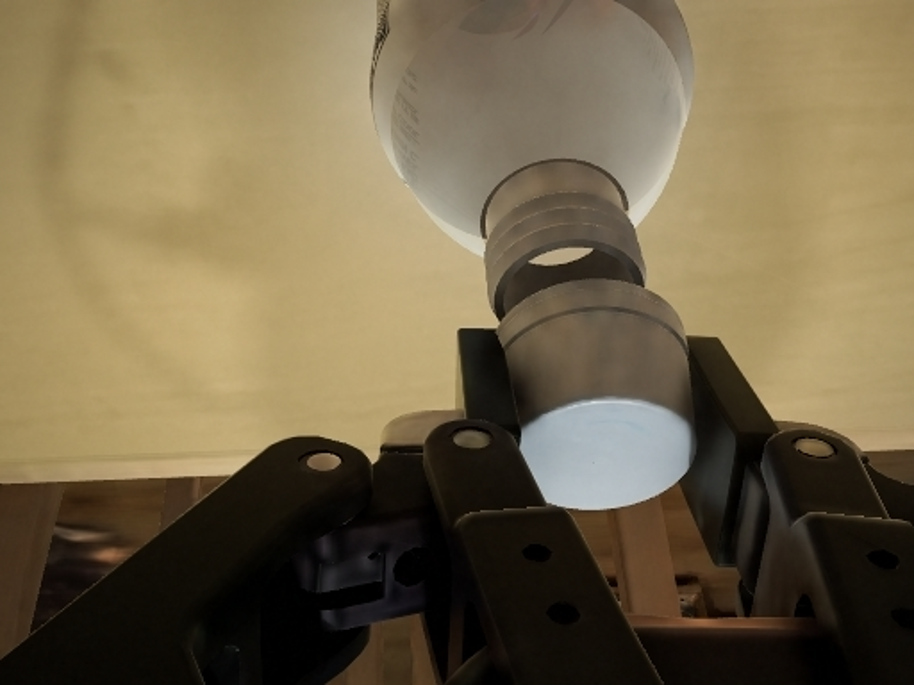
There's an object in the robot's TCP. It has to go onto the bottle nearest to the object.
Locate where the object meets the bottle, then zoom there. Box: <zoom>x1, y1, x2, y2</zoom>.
<zoom>480, 150, 820, 490</zoom>
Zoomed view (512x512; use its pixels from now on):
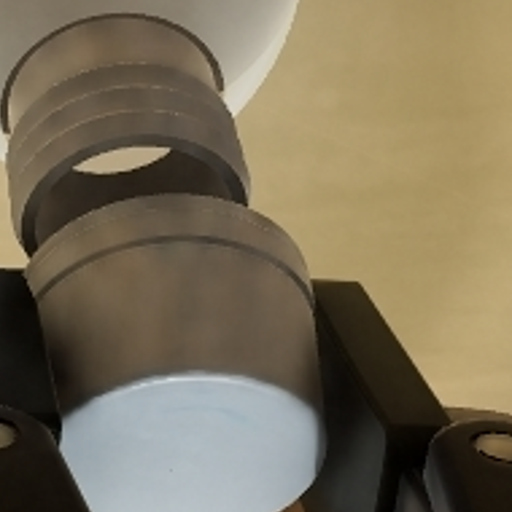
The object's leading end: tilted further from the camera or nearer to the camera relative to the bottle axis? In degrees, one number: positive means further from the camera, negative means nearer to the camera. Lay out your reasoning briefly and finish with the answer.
If it were straight, the object would be seen about 46° from end-on
It's seen about 48° from end-on
Its rear end leans 48 - 46 = 2° further from the camera, so its leading end points nearer to the camera
Final answer: -2
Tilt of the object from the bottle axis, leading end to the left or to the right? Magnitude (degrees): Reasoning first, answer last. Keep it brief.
Leading end at x=161, y=298
20 mm back along its center line: x=179, y=439
If it were straight, that would be at x=187, y=435
The difference has a component of 8.8 px to the left
At about 9.79 px/mm, that's 8.8 / 9.79 = 0.9 mm
Its rear end leans asin(0.9 / 20) = 3° that way, so its leading end points to the right
Final answer: 3 deg right
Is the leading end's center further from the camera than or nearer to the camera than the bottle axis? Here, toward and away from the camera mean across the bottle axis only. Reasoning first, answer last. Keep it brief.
Leading end at x=161, y=298, bottle at x=134, y=223
Gap along the axis ≈ 3.5 mm
Pushed straight on, it lands at x=156, y=276
Its miss has a component of 56.3 px further from the camera
Scale that way ≈ 6.37 px/mm
Offset = 56.3 / 6.37 = 8.8 mm
Final answer: Further
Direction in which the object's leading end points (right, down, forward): [-0.01, -0.73, 0.68]
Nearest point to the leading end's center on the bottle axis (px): x=138, y=245
